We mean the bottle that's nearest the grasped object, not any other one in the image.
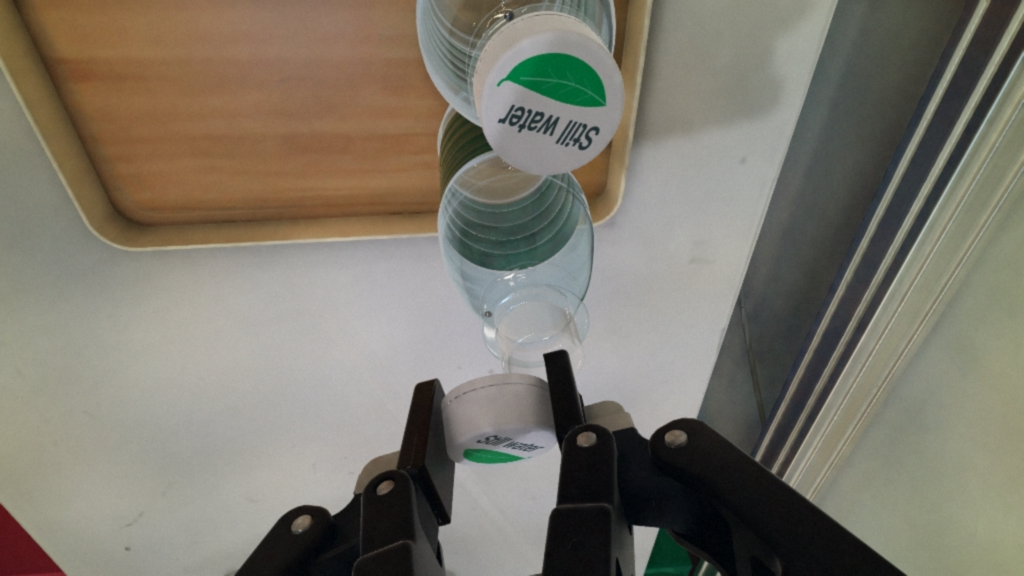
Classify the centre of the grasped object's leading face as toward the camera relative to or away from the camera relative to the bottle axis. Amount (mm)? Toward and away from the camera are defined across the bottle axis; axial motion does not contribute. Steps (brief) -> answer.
Leading end at [496, 398], bottle at [543, 363]
Gap along the axis ≈ 6.5 mm
Pushed straight on, it lands at [495, 382]
Its miss has a component of 10.8 px away from the camera
Scale that way ≈ 2.31 px/mm
Offset = 10.8 / 2.31 = 4.7 mm
Answer: Away, 4.7 mm

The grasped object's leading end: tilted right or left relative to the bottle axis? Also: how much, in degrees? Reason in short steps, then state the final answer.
Leading end at [496, 398]
10 mm back along its center line: [501, 430]
If it were straight, that would be at [499, 425]
The difference has a component of 0.2 px right
At about 3.52 px/mm, that's 0.2 / 3.52 = 0.1 mm
Its tail end leans asin(0.1 / 10) = 1° that way, so its leading end points left
Answer: Left, 1 degree

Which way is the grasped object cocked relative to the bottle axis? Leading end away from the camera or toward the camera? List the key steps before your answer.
If it were straight, the grasped object would be seen about 48° from end-on
It's seen about 66° from end-on
Its tail end leans 66 - 48 = 18° away from the camera, so its leading end points toward the camera
Answer: Toward

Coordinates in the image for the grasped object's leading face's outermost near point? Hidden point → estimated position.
[490, 374]

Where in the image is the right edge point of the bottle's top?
[585, 356]

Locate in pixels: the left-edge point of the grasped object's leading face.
[442, 407]

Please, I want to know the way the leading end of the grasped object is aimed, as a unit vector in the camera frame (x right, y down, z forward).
[-0.15, -0.81, 0.56]

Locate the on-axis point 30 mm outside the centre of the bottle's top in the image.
[561, 445]
